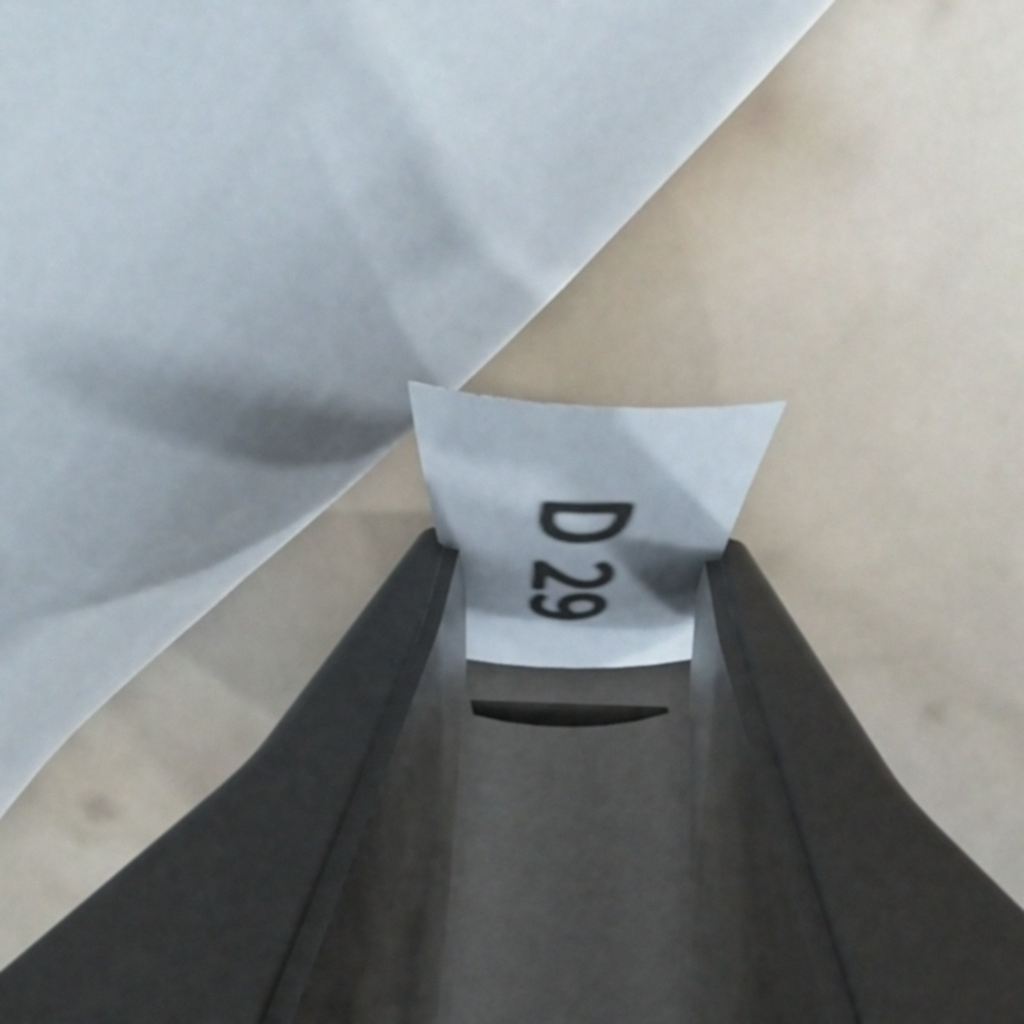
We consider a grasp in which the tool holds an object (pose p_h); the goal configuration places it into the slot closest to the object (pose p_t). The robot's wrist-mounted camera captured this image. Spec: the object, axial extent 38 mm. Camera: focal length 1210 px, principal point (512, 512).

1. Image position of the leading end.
(573, 664)
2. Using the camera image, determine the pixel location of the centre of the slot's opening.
(568, 715)
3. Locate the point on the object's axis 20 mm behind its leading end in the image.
(586, 552)
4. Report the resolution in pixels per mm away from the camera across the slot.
9.9
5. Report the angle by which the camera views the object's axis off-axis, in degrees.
21
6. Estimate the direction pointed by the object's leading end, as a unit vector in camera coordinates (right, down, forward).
[0.01, 0.47, 0.88]
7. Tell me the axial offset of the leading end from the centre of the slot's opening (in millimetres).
22.8
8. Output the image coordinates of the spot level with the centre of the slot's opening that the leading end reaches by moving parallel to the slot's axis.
(582, 753)
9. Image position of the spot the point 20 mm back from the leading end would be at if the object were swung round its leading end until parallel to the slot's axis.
(562, 548)
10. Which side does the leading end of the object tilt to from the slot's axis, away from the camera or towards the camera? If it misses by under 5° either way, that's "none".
none
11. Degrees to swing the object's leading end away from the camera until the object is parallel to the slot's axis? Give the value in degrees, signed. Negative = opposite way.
-1
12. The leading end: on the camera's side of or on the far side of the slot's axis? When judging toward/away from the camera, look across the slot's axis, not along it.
Camera's side
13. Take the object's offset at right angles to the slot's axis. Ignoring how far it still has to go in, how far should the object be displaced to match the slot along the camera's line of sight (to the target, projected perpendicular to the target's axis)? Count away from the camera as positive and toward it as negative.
+3.9 mm
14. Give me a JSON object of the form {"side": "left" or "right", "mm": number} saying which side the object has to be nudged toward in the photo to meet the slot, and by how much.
{"side": "left", "mm": 1.0}
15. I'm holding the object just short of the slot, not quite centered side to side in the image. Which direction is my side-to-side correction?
Leftward.
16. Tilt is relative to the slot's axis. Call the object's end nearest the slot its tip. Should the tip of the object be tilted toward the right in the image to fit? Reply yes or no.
yes
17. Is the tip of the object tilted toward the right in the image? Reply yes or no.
no
